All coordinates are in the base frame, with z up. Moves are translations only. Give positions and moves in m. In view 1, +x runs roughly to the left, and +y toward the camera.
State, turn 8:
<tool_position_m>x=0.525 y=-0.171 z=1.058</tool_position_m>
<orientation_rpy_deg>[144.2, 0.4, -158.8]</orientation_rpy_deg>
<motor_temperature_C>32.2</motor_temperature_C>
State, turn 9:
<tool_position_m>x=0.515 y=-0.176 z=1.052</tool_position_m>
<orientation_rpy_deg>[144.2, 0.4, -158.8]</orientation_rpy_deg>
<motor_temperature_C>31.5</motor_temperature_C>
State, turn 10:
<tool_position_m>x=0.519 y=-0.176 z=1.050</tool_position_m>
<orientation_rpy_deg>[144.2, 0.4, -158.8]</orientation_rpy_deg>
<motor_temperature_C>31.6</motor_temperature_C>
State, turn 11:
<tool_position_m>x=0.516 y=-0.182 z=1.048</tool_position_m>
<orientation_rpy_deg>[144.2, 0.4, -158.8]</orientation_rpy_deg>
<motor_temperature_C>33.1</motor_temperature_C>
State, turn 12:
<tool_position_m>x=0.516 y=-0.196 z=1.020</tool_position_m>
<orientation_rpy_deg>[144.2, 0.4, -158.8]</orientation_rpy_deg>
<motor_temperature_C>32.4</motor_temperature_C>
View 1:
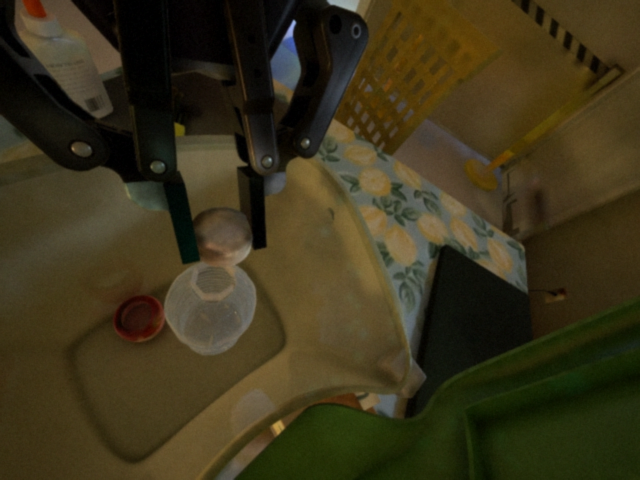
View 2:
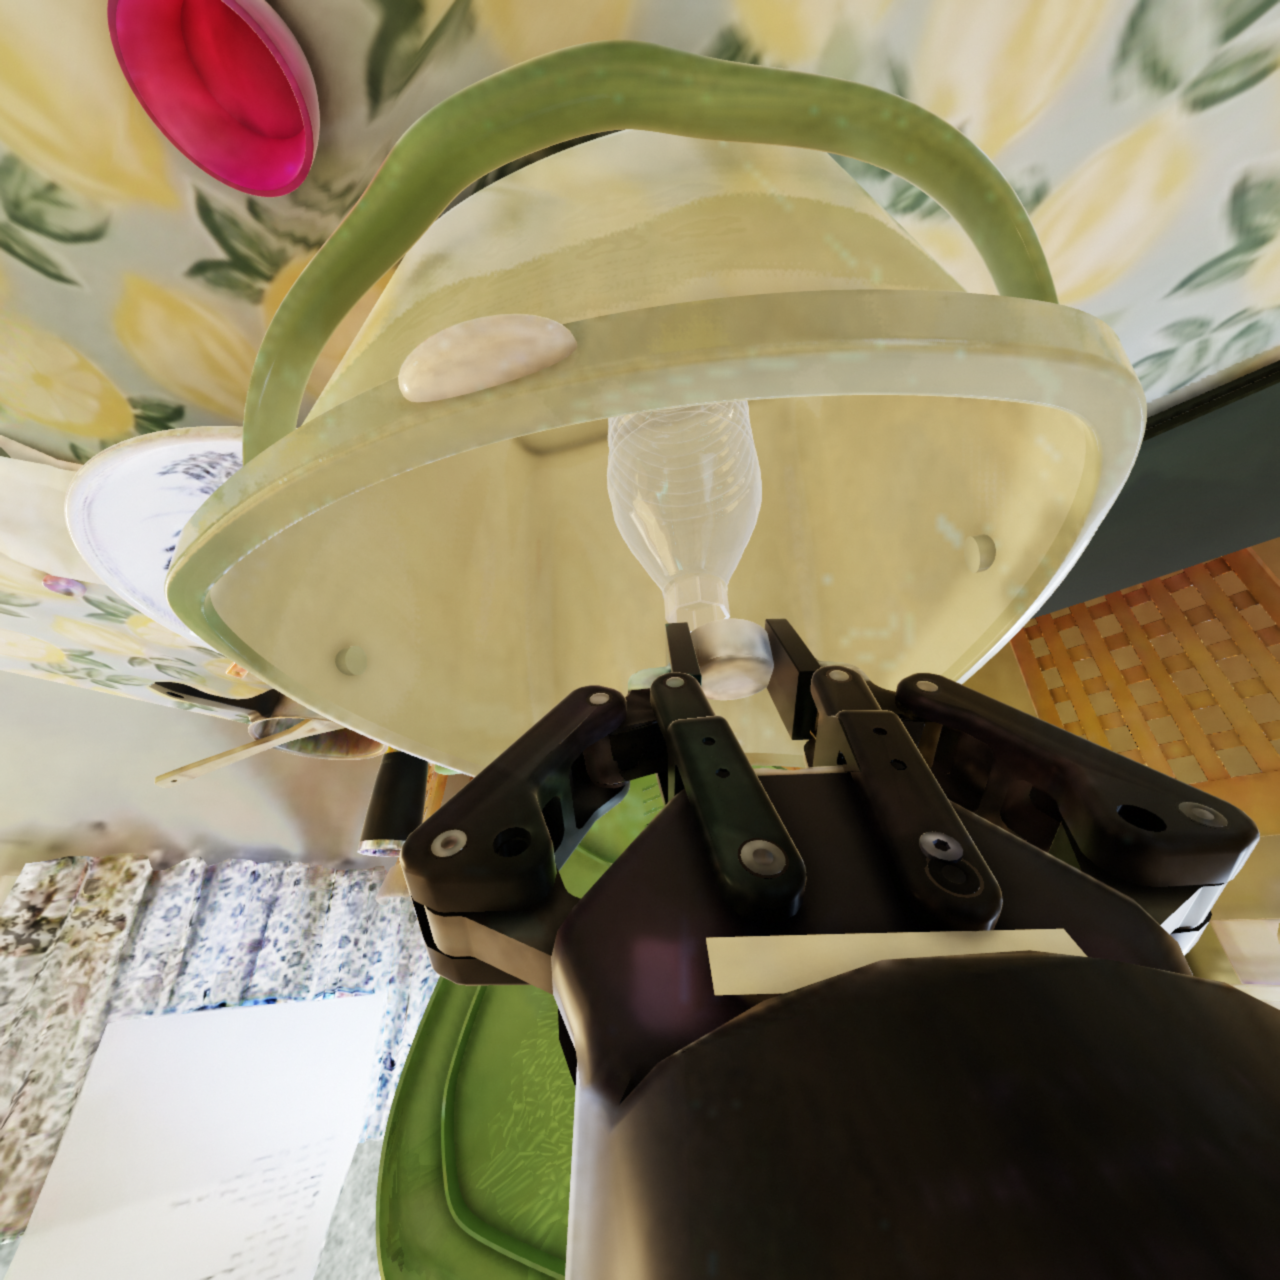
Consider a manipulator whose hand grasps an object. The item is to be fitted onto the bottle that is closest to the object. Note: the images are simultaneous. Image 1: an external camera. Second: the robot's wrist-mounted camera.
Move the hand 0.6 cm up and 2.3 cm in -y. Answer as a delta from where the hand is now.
x=0.000 y=-0.023 z=0.006
